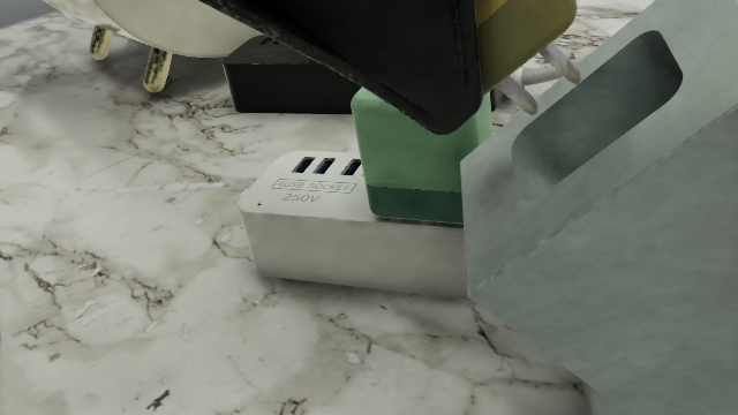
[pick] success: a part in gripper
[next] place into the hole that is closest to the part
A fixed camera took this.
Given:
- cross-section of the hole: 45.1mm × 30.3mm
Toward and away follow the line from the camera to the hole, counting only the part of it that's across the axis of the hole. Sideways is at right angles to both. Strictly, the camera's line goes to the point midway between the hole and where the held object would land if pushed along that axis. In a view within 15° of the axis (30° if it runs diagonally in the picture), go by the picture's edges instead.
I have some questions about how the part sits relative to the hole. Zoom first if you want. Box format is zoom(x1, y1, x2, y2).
zoom(378, 0, 738, 360)
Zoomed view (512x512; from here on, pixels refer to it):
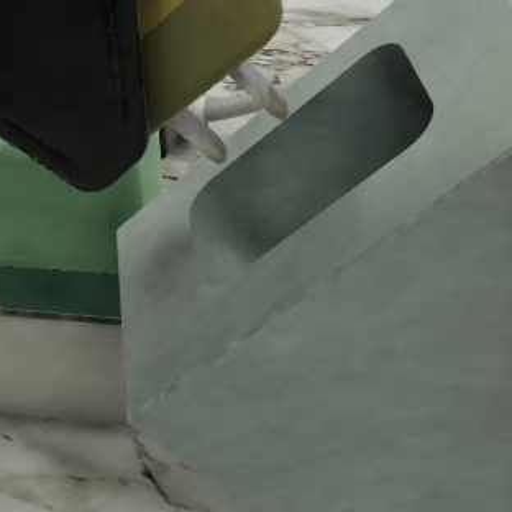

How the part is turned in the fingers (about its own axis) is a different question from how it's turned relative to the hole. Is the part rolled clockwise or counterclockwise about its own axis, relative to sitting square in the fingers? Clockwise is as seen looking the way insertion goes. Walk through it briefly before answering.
Across its leading end, its midline runs from (220, 159) to (288, 109)
Square in the fingers, that would run from (220, 162) to (288, 106)
So it's rolled about 8° clockwise
Answer: Clockwise

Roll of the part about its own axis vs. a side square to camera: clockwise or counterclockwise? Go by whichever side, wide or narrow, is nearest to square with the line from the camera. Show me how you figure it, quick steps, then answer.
Across its leading end, its midline runs from (220, 159) to (288, 109)
Square to the camera, that would run from (223, 167) to (285, 101)
So it's rolled about 24° clockwise
Answer: Clockwise

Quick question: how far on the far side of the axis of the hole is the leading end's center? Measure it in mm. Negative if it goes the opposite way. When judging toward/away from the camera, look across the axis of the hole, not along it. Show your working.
Leading end at (253, 134), hole at (298, 165)
Gap along the axis ≈ 8.3 mm
Pushed straight in, it lands at (286, 165)
Its miss has a component of 8.3 px away from the camera
Scale that way ≈ 3.02 px/mm
Offset = 8.3 / 3.02 = 2.7 mm
Answer: 2.7

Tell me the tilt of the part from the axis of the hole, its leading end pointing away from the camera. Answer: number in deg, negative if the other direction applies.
-2

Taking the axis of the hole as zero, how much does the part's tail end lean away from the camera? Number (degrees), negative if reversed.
2

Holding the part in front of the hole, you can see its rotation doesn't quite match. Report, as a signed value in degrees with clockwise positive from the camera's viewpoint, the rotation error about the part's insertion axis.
+8 degrees

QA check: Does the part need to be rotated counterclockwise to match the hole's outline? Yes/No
Yes

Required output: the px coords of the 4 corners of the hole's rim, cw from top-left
(186, 199), (393, 31), (443, 121), (201, 300)

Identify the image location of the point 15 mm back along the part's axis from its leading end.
(190, 77)

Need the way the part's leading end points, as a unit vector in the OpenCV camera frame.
[0.76, 0.56, 0.34]

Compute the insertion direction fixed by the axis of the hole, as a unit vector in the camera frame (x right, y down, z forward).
[0.75, 0.55, 0.37]
